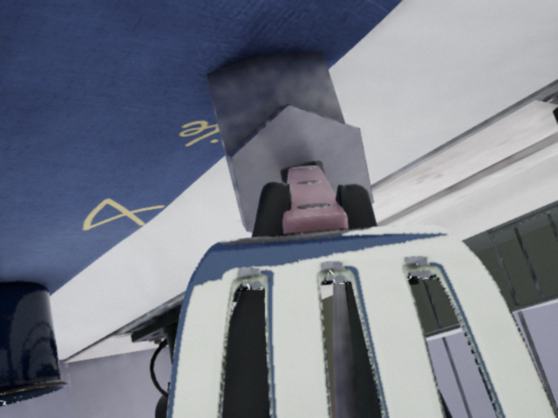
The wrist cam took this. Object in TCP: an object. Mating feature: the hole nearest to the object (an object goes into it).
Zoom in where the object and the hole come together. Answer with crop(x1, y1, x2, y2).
crop(250, 140, 350, 240)
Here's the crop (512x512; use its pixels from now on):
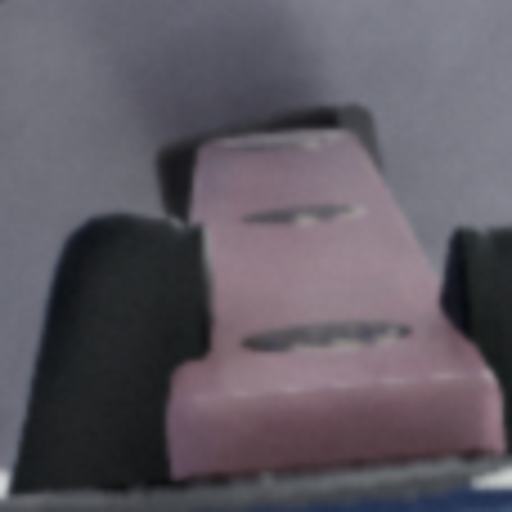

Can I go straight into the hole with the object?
Not yet. Swing the object's back end 10 degrees right, pivoting on its leading end. Turn it 7 degrees counterclockwise, as seen from its back end. Then slide it straight in.
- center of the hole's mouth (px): [277, 204]
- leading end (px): [280, 183]
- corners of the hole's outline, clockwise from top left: [150, 142], [368, 94], [402, 265], [186, 314]
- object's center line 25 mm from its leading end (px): [287, 218]
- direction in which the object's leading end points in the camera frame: [0.02, -0.14, 0.99]
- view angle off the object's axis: 5 degrees

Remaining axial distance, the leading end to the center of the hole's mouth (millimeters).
Hard to tell when looking along the axis: probably 0 to 14 mm. A side view would help.
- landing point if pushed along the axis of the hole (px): [279, 182]
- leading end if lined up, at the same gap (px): [278, 204]
